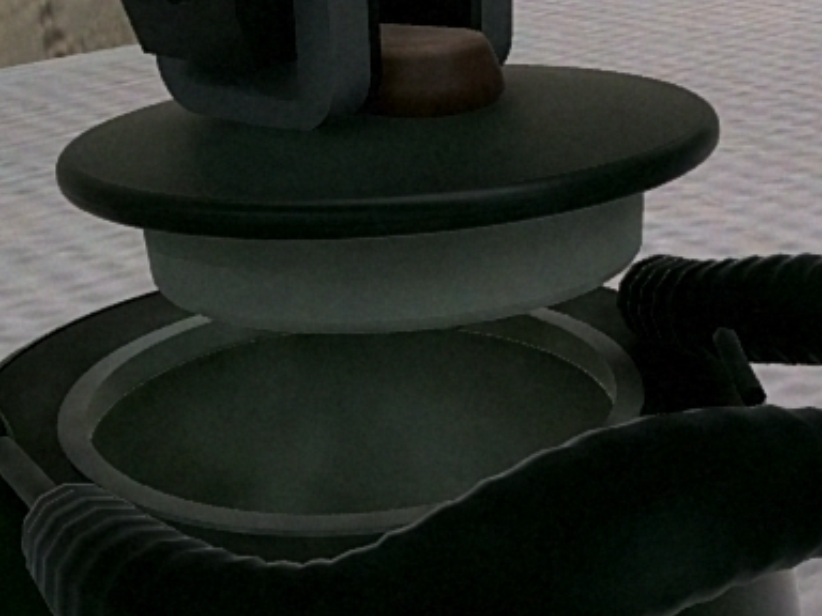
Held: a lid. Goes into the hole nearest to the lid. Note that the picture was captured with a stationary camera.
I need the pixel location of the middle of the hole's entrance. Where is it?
(352,387)
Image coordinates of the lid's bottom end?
(398,258)
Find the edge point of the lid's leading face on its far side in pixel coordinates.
(391,199)
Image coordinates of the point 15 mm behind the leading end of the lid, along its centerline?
(386,104)
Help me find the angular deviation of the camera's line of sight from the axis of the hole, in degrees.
66
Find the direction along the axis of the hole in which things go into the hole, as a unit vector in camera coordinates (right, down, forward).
[0.04, 0.91, 0.42]
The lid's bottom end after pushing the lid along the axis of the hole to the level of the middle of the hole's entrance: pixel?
(406,400)
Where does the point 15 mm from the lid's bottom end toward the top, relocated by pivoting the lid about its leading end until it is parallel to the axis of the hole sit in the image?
(389,106)
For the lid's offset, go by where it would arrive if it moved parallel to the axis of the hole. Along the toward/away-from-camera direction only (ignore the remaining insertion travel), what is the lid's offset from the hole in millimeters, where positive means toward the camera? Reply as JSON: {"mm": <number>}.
{"mm": 4.0}
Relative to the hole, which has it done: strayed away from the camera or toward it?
toward
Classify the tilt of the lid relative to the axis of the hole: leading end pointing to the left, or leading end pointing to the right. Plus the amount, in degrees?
1° right
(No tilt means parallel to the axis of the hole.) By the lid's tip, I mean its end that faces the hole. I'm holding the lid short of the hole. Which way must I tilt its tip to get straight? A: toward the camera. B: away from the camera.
B
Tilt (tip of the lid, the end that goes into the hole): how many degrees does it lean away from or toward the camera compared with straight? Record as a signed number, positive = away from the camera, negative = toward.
-4°
